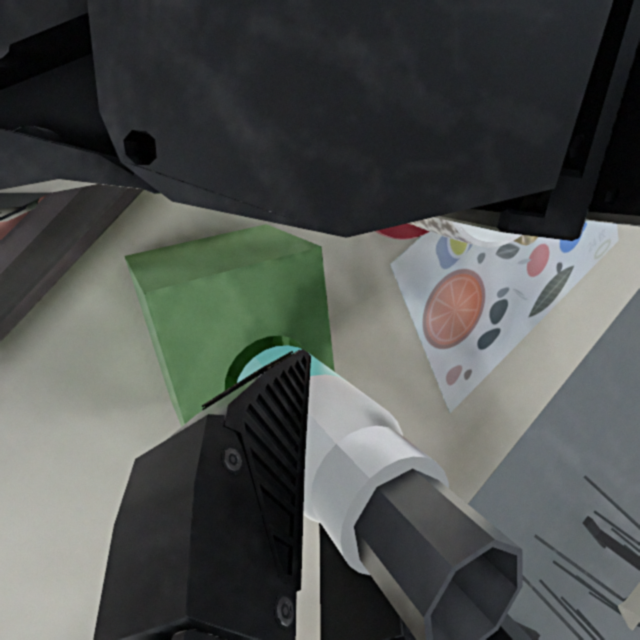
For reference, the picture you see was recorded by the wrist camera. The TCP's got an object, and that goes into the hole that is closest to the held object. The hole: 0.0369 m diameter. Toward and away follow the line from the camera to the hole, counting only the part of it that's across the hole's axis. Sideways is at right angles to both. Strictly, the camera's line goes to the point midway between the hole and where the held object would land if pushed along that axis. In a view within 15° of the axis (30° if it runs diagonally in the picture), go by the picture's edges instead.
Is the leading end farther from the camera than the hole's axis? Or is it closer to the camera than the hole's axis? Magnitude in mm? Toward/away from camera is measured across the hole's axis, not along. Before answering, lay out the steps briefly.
Leading end at [278, 388], hole at [269, 378]
Gap along the axis ≈ 5.5 mm
Pushed straight in, it lands at [272, 381]
Its miss has a component of 4.3 px farther from the camera
Scale that way ≈ 1.99 px/mm
Offset = 4.3 / 1.99 = 2.2 mm
Answer: 2.2 mm farther
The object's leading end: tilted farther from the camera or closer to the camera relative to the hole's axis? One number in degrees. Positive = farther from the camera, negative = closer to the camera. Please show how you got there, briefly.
If it were straight, the object would be seen about 38° from end-on
It's seen about 31° from end-on
Its back end leans 38 - 31 = 7° closer to the camera, so its leading end points farther from the camera
Answer: 7
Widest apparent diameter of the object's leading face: 91 px
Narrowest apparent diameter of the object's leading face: 77 px
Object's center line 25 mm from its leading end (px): [304, 415]
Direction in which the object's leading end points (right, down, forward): [-0.44, -0.23, 0.87]
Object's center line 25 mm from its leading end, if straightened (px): [307, 422]
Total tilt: 8°
